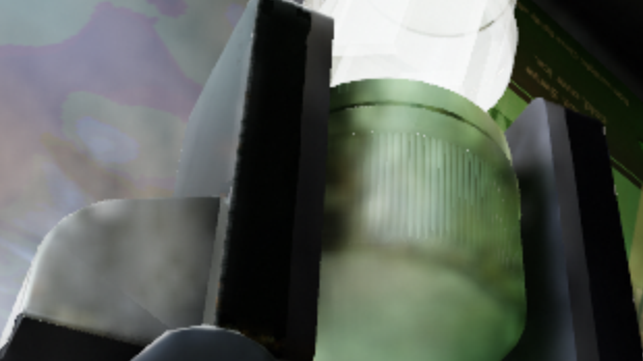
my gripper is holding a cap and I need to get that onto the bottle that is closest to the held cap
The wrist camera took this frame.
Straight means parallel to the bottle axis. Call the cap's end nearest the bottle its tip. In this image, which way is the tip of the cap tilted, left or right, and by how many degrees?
Left, 13 degrees
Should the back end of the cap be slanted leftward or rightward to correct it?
It should be slanted leftward.
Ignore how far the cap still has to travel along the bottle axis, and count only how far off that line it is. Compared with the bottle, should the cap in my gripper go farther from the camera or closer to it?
It should go closer to the camera.
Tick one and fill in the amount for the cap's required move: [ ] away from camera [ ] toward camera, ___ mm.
Toward camera, 1.3 mm
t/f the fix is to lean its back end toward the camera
false
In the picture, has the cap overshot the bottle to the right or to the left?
It has overshot to the right.
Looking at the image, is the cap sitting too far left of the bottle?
No
